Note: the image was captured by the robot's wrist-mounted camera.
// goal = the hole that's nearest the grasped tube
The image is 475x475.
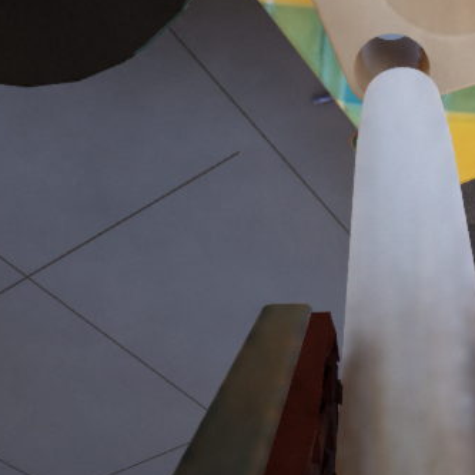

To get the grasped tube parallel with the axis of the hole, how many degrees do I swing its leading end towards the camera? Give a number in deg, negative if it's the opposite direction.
2
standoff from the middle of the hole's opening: 14.6 mm
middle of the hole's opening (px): [391, 70]
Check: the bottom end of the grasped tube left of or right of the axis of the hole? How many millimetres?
1.9 mm right
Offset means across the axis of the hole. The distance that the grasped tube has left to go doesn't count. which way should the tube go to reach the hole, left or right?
left
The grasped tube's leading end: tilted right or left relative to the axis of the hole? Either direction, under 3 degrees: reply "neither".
neither
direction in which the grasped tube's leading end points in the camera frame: [-0.01, -0.61, 0.79]
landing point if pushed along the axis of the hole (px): [400, 69]
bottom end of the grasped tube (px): [401, 102]
